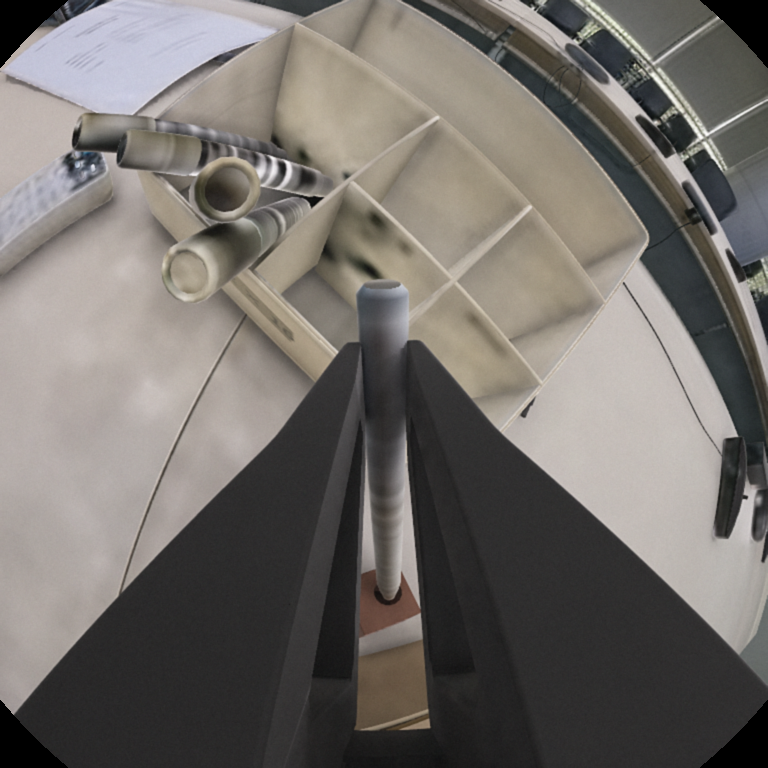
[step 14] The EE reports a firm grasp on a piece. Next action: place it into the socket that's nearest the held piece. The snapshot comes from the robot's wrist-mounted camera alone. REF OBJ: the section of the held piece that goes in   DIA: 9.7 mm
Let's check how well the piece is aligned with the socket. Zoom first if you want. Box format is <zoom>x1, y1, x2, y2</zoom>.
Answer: <zoom>330, 540, 430, 640</zoom>
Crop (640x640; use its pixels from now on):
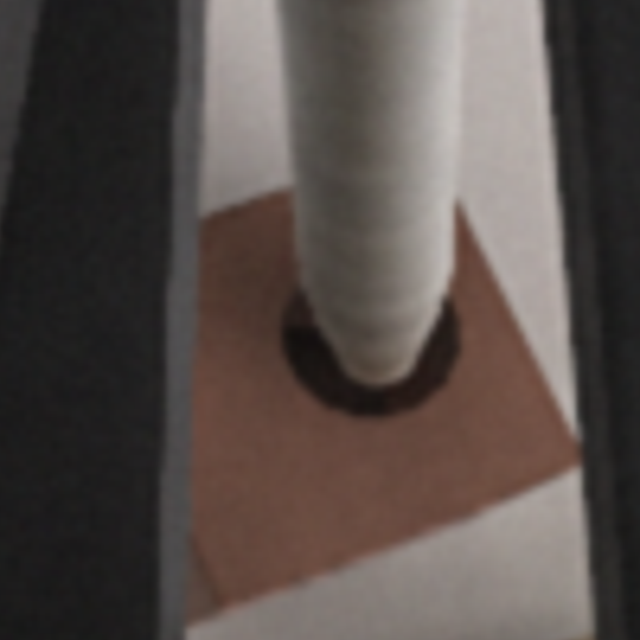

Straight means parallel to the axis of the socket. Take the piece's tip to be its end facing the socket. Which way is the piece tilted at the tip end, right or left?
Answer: Right

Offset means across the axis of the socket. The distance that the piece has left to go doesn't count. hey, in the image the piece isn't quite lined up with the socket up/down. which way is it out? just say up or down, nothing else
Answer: down

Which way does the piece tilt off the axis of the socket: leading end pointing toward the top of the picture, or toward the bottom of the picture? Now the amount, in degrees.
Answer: 11° down
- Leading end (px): (377, 354)
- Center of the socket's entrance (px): (371, 333)
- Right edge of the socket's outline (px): (461, 335)
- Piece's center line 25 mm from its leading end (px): (374, 209)
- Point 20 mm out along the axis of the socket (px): (427, 275)
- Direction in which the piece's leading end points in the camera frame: [0.02, 0.84, 0.54]
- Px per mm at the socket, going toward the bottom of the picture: 13.0
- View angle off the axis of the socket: 15°
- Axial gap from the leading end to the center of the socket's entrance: 1.5 mm
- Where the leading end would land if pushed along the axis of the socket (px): (373, 358)
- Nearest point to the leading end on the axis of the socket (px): (375, 329)
